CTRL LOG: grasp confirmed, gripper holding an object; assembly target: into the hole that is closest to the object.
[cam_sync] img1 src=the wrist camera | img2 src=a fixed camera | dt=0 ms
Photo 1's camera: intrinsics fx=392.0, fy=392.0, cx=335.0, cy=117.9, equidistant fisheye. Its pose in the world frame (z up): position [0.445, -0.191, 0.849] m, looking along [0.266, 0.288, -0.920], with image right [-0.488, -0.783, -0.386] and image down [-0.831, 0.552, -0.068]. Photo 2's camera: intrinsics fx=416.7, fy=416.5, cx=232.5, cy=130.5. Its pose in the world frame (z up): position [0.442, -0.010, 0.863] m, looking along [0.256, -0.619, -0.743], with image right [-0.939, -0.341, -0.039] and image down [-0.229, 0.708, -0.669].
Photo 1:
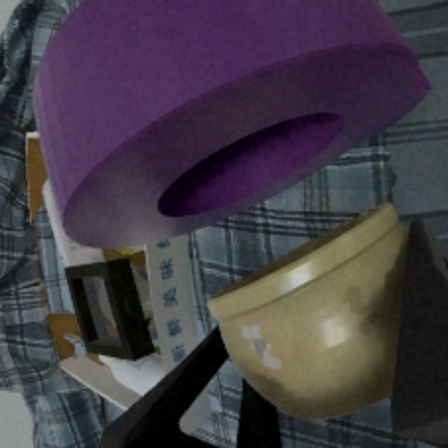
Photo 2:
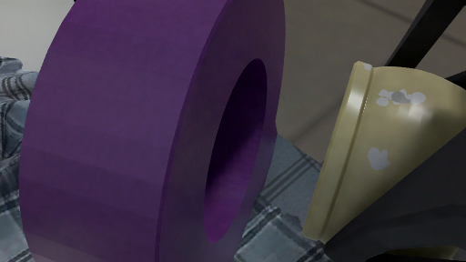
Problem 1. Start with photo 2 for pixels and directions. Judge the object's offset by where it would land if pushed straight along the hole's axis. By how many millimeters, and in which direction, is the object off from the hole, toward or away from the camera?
3 mm toward the camera
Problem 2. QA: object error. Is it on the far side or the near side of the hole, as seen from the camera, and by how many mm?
Near side, 3 mm
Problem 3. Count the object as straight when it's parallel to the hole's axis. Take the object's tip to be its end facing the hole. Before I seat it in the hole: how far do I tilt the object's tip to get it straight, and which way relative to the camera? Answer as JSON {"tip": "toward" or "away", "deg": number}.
{"tip": "away", "deg": 2.0}
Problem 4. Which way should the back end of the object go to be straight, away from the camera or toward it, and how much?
Toward the camera, 2.0 degrees.
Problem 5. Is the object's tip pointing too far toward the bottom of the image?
No
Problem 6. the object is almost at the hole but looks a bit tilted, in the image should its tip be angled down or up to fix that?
its tip should be angled down.
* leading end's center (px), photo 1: (298, 252)
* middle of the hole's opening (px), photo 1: (253, 170)
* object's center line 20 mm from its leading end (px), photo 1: (327, 302)
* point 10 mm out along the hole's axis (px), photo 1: (265, 193)
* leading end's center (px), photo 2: (327, 148)
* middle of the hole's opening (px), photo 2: (240, 150)
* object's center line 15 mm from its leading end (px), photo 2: (365, 160)
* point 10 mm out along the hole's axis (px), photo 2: (262, 156)
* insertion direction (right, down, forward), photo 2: [-0.94, -0.23, 0.26]
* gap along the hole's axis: 35 mm
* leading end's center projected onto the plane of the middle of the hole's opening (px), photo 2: (244, 128)
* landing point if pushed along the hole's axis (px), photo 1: (251, 163)
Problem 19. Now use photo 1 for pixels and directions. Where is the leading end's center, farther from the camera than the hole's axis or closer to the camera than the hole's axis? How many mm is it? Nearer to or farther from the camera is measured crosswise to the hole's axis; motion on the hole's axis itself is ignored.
10 mm closer
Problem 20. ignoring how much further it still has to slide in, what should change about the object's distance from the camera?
make it farther
